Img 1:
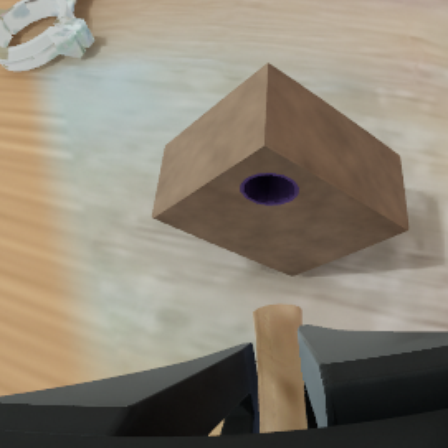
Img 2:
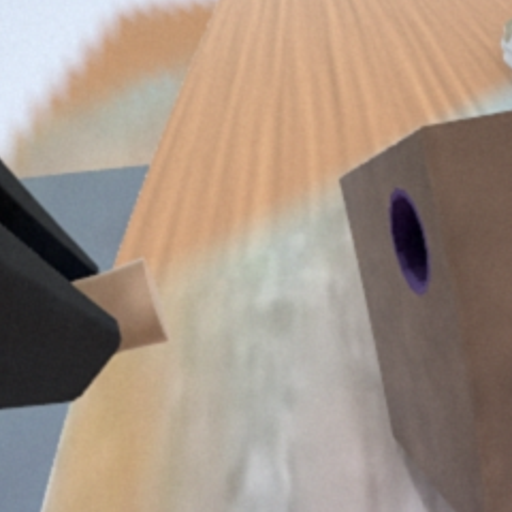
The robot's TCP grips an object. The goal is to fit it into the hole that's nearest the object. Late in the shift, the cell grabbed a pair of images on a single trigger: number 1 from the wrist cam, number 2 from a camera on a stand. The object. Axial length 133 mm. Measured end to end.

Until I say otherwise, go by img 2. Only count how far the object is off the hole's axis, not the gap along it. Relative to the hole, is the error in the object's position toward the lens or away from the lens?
Toward the lens

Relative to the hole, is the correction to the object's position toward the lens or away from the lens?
Away from the lens

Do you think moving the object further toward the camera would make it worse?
Yes

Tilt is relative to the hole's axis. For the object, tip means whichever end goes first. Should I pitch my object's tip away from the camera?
No.

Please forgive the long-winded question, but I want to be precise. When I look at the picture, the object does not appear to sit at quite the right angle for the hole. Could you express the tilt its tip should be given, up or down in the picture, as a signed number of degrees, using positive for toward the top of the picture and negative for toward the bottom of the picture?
-5°
